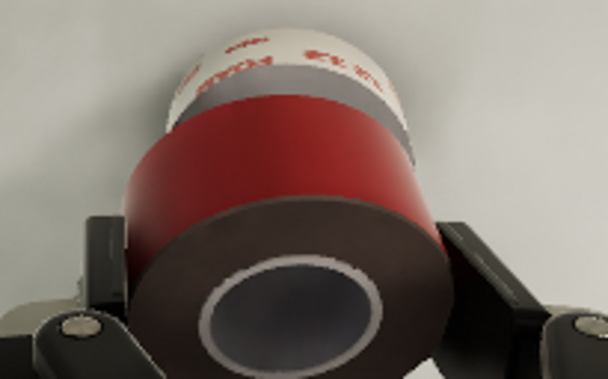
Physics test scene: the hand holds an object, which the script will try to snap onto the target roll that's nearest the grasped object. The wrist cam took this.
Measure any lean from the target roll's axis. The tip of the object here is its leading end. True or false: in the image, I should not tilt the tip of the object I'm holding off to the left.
True
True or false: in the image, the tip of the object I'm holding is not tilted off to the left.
False
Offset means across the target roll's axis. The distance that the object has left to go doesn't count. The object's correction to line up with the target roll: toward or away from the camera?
Toward
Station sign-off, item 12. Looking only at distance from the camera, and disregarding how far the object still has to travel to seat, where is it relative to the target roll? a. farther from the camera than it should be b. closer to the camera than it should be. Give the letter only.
a
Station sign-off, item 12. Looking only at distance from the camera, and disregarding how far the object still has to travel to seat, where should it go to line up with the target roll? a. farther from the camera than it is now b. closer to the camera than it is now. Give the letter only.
b
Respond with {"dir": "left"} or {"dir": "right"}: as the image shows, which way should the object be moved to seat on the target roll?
{"dir": "right"}
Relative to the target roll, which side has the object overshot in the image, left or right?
Left
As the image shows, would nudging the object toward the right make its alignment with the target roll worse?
No
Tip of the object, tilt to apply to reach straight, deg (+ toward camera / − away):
-10°
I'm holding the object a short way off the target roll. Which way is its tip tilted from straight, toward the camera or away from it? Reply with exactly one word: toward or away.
toward
